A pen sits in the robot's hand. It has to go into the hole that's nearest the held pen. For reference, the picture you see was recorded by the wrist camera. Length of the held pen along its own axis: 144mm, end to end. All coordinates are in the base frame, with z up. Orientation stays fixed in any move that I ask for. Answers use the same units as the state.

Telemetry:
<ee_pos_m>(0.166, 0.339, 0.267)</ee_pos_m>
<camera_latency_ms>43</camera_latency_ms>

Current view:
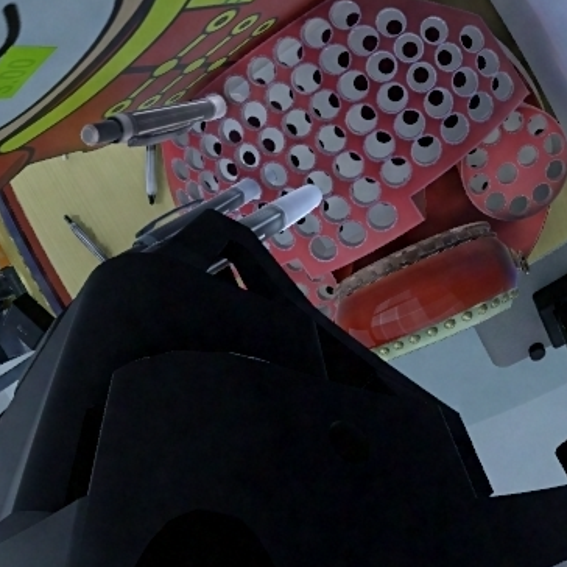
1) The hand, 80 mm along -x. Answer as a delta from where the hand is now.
(-0.080, 0.000, 0.000)

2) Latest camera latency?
43 ms
